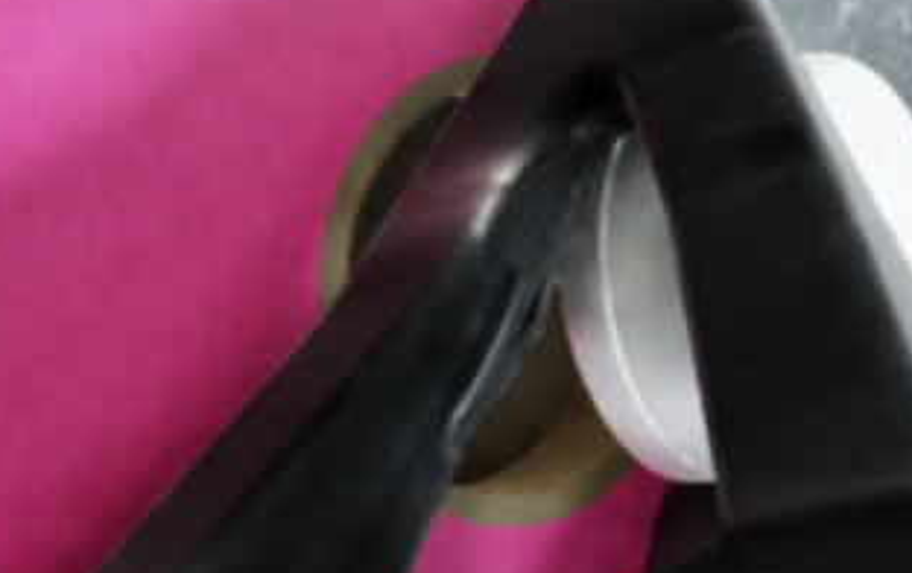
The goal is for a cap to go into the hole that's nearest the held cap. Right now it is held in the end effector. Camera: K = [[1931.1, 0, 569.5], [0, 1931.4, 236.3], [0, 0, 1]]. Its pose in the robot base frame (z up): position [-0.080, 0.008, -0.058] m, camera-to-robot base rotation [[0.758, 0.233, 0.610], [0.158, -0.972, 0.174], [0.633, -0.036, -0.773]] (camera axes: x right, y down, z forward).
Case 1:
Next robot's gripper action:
Swing the cap's rear end 5 degrees down in the image and 14 degrees towards the camera, pivoting on its leading end. Shift the cap 6.7 mm towards the camera. Then slide it straight in.
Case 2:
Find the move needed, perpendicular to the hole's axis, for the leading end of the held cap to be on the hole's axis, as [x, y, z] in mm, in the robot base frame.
[-6.5, -1.9, 0.0]
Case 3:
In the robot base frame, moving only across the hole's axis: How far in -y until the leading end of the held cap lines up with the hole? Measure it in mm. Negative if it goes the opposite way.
+1.9
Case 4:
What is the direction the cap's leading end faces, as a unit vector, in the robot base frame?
[-0.21, -0.15, -0.97]
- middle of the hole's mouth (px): (521, 289)
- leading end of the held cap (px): (677, 281)
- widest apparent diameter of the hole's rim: 414 px
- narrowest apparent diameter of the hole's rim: 326 px
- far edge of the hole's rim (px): (674, 285)
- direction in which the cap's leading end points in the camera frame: [-0.79, 0.13, 0.59]
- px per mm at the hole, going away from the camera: 10.3
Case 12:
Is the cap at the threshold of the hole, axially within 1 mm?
no
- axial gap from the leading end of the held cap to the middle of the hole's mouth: 10.4 mm
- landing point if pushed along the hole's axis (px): (588, 283)
